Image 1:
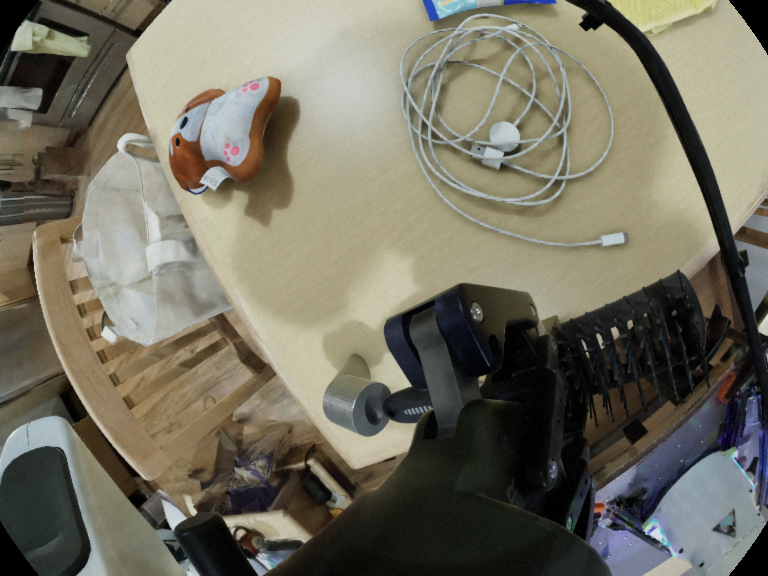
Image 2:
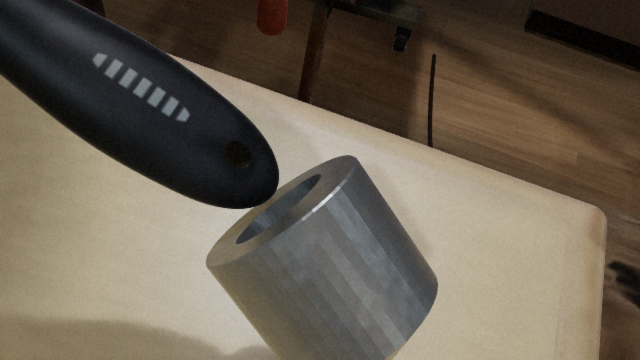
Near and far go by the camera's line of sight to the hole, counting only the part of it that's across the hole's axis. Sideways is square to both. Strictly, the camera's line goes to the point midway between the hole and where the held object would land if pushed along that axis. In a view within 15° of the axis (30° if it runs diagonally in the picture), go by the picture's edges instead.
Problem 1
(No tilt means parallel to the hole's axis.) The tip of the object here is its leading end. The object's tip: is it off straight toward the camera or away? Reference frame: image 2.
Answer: Away, by 2°.
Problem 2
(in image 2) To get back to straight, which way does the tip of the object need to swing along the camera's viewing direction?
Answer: Toward the camera
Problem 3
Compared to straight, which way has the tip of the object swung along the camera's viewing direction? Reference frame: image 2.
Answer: Away from the camera
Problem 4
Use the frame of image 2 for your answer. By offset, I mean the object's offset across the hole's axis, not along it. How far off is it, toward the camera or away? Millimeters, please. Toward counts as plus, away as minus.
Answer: -9.3 mm
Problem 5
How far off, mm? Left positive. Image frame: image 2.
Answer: -1.4 mm
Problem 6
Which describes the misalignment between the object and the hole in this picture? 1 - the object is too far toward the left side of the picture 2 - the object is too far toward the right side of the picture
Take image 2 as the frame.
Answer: 2
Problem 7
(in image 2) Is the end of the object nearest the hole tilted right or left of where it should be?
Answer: right
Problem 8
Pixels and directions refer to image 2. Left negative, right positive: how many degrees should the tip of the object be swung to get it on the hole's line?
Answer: -21°
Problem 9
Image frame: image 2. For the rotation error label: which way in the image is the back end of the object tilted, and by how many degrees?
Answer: Left, 21°
